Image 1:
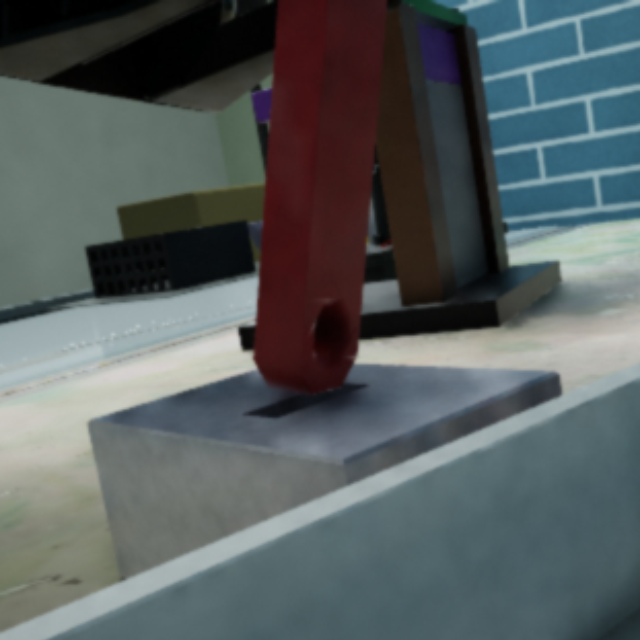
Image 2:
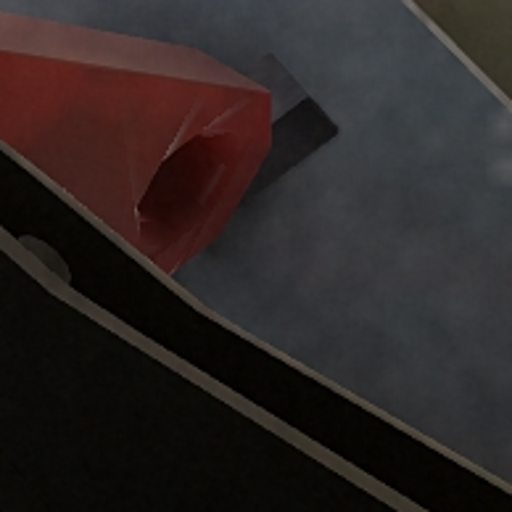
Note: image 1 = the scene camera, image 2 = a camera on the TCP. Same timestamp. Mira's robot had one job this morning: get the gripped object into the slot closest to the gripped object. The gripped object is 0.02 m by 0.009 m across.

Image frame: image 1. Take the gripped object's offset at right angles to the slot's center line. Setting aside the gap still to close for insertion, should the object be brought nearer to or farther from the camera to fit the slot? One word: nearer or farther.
nearer
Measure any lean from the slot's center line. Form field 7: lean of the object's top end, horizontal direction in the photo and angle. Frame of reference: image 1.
Right, 14.2°
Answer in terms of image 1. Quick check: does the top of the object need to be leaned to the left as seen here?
Yes.
